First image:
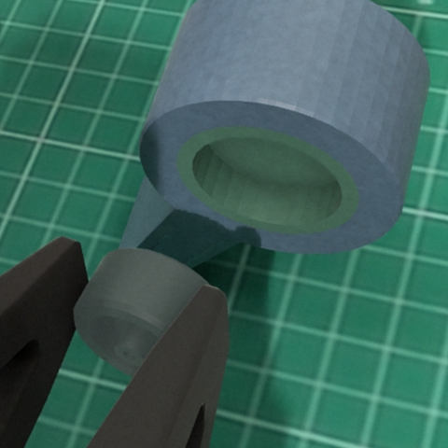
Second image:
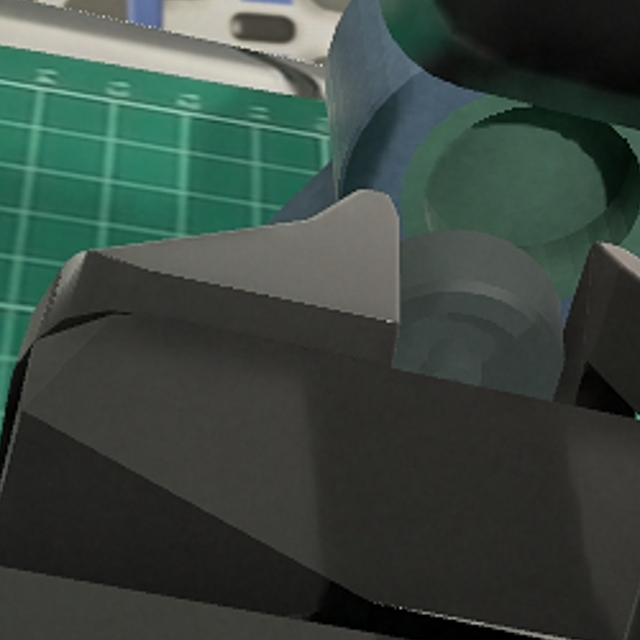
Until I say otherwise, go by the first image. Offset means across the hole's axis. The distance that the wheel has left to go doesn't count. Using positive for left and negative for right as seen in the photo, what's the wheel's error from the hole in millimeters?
+10 mm
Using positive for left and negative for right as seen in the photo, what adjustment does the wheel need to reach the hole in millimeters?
-10 mm
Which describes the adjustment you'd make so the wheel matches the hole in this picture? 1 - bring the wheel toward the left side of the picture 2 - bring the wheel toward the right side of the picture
2
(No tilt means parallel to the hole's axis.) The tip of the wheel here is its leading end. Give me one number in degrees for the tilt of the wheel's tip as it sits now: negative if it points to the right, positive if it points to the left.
-9°
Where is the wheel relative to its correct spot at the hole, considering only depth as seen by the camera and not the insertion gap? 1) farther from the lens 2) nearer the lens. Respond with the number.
1
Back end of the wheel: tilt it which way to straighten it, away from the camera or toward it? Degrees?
Away from the camera, 3°
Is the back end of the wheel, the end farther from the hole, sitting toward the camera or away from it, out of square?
Toward the camera
